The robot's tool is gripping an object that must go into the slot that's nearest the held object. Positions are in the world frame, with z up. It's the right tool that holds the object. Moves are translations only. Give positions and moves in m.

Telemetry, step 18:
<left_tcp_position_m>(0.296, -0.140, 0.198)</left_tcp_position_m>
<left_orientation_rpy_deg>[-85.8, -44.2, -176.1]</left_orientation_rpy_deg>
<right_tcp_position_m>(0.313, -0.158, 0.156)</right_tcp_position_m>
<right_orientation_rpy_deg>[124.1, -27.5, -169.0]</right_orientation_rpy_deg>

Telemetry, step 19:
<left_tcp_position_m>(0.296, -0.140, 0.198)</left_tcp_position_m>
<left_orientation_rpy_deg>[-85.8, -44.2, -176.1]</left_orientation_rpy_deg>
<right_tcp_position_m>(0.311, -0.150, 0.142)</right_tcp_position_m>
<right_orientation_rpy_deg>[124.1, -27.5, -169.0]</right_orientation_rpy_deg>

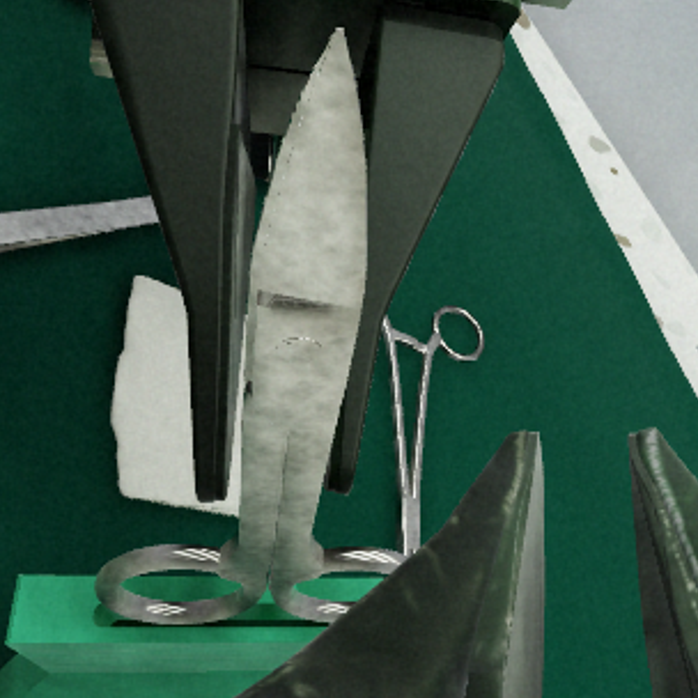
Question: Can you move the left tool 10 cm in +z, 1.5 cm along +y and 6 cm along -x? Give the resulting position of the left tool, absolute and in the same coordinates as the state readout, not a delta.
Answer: (0.236, -0.125, 0.298)

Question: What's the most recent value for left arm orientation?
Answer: [-85.8, -44.2, -176.1]
